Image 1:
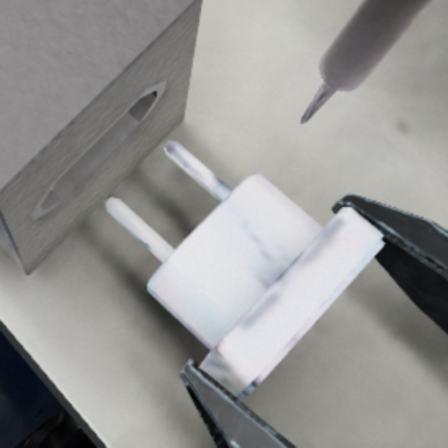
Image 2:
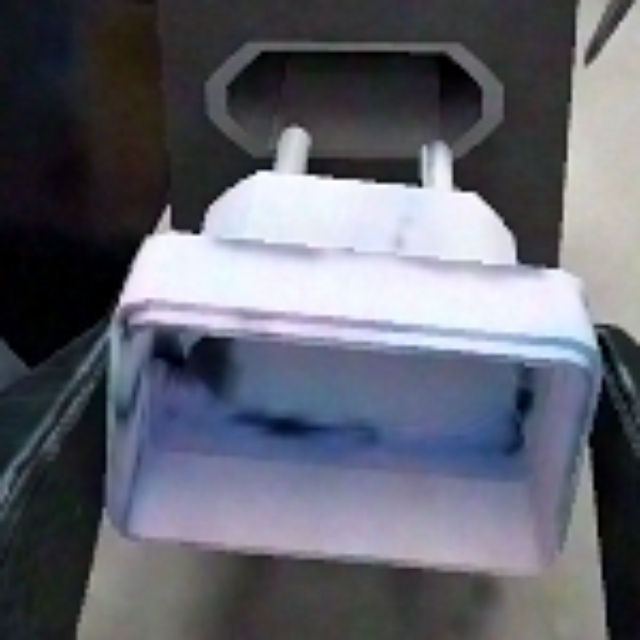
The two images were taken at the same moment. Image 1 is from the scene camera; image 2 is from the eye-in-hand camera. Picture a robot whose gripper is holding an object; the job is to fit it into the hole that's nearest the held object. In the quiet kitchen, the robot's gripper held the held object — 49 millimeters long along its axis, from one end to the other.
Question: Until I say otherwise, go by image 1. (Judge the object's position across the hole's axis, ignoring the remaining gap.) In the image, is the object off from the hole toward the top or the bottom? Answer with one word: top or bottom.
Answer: top
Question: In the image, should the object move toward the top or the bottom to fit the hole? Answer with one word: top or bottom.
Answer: bottom
